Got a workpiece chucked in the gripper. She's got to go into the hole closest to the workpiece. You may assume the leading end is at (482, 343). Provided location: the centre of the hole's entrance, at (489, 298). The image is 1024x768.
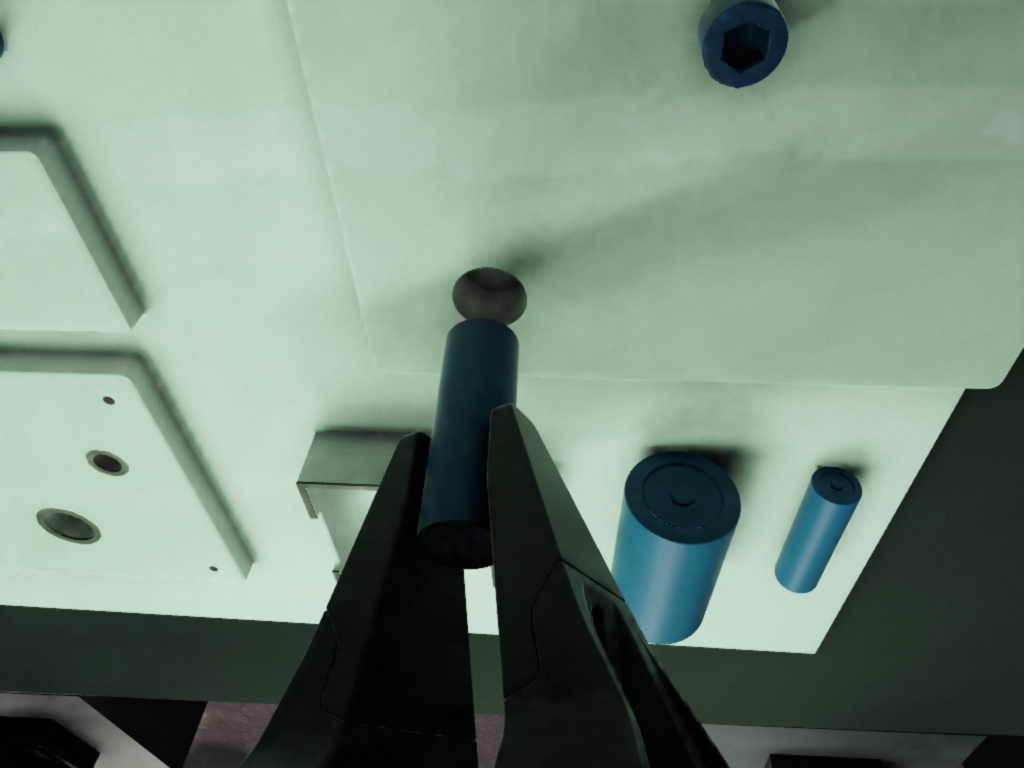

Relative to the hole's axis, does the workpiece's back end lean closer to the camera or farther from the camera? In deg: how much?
2 deg farther

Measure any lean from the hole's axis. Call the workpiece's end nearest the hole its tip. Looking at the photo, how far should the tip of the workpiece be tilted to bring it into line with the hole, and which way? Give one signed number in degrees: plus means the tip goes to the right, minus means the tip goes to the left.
3°

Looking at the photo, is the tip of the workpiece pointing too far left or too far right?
It's pointing too far left.

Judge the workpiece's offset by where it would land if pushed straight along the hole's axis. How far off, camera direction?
2 mm too far from the camera.

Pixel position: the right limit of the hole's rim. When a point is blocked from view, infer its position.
(526, 305)

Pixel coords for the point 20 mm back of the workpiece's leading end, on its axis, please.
(475, 415)

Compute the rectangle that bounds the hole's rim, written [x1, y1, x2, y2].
[452, 267, 526, 326]

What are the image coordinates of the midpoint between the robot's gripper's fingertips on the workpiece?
(466, 431)

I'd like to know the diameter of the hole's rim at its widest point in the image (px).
75

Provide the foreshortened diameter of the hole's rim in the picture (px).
59

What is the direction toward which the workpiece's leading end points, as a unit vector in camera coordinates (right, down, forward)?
[0.04, -0.73, 0.68]

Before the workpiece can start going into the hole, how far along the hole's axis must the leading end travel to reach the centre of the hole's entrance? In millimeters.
13 mm

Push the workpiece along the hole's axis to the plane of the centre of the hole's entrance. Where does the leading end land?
(489, 305)

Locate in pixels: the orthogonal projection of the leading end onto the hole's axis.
(483, 337)

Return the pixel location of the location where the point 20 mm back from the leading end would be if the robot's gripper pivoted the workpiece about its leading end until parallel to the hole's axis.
(470, 411)
